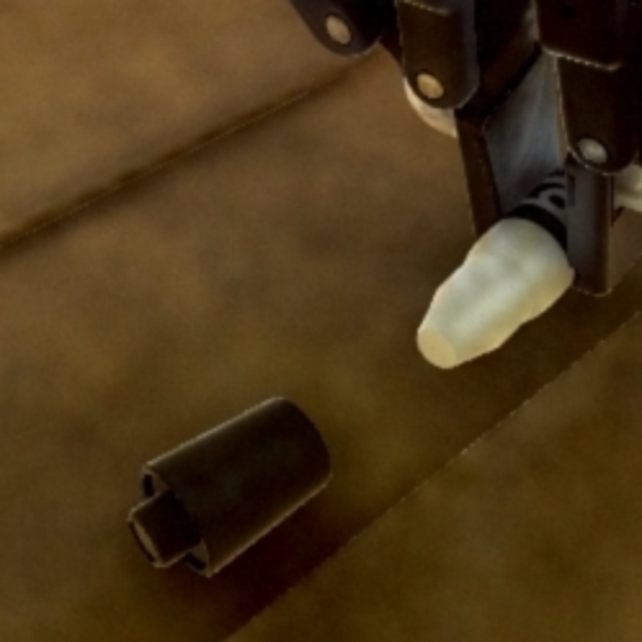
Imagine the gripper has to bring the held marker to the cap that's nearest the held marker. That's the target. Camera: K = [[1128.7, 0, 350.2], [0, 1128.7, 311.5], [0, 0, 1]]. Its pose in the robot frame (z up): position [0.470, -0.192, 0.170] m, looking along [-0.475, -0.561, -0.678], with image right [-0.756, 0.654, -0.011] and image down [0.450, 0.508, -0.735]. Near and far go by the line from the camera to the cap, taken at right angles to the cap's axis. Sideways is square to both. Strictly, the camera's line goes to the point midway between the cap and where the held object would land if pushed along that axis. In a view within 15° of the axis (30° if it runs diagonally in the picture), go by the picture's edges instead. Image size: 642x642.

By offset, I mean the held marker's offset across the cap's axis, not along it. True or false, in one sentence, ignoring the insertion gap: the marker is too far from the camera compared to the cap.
True, it is too far from the camera.

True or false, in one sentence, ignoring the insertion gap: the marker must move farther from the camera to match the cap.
False, it must not move farther from the camera.

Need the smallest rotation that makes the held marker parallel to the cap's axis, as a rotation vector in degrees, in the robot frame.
[0, -1, -10]

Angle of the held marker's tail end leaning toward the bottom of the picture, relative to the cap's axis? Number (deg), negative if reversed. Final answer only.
-9

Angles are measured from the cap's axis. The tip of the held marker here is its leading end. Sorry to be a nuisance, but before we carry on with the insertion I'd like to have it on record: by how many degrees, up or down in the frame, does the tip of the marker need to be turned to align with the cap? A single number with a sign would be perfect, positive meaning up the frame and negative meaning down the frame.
+9°

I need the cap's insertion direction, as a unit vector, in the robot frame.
[1.00, 0.00, 0.00]

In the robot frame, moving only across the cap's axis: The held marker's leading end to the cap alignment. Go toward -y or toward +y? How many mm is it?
2.3 mm +y

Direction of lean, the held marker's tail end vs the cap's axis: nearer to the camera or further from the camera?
Further
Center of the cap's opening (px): x=299, y=441
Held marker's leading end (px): x=436, y=348
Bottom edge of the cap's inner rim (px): x=325, y=482
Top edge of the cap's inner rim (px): x=273, y=400
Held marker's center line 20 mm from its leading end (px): x=502, y=284
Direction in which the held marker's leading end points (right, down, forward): [-0.62, 0.55, -0.56]
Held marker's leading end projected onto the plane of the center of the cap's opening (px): x=290, y=442
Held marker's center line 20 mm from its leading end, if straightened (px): x=518, y=295
